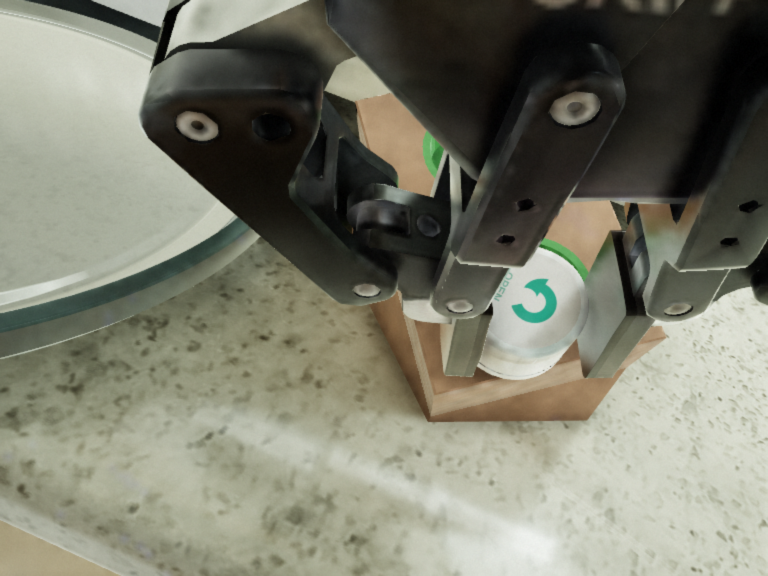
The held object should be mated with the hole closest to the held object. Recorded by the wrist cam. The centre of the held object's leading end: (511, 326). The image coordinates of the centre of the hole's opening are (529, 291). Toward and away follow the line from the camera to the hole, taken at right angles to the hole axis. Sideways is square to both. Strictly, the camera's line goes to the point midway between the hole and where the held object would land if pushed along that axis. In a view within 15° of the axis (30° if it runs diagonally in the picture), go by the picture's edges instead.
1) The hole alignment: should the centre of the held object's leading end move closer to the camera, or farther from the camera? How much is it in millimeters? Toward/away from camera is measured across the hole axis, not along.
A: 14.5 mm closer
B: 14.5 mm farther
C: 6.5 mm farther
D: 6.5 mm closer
B
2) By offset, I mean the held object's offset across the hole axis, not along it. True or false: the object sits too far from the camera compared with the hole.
False
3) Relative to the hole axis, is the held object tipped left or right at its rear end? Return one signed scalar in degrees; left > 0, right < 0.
-1
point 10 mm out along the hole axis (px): (536, 278)
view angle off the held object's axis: 20°
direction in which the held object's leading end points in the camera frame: [0.02, 0.36, 0.93]
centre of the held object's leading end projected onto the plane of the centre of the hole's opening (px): (508, 332)
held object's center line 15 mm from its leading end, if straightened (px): (520, 309)
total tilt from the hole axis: 1°
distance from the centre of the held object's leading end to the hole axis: 14.5 mm
